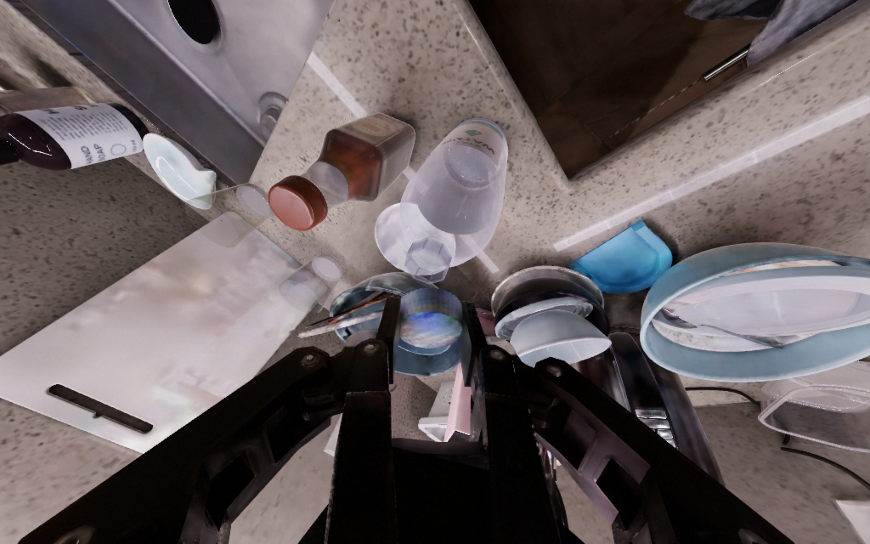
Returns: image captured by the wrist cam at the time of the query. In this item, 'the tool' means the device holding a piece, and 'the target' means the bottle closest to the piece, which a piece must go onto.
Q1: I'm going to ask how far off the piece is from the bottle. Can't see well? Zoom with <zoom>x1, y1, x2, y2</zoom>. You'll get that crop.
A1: <zoom>390, 220, 530, 360</zoom>
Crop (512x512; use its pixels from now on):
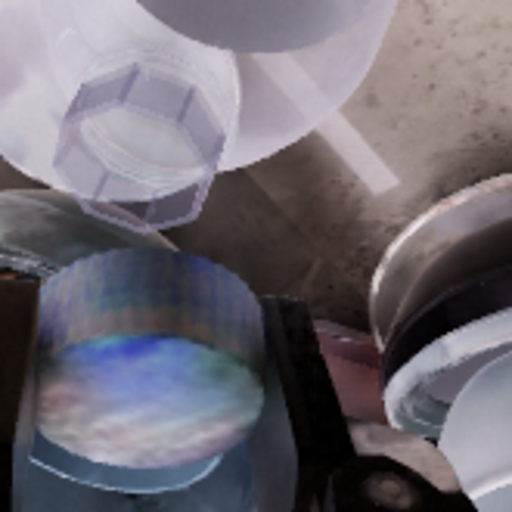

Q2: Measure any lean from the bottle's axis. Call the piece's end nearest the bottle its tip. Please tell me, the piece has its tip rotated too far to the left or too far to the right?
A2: Too far to the left.

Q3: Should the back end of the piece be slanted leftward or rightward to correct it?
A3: It should be slanted leftward.

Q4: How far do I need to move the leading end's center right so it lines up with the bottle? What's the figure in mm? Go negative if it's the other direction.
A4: -10.8
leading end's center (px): (146, 323)
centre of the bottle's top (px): (131, 170)
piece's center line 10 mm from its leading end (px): (145, 382)
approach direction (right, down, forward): [0.24, -0.63, 0.74]
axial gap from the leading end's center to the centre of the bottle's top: 27.2 mm
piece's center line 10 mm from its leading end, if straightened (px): (127, 377)
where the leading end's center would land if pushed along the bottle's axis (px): (189, 202)
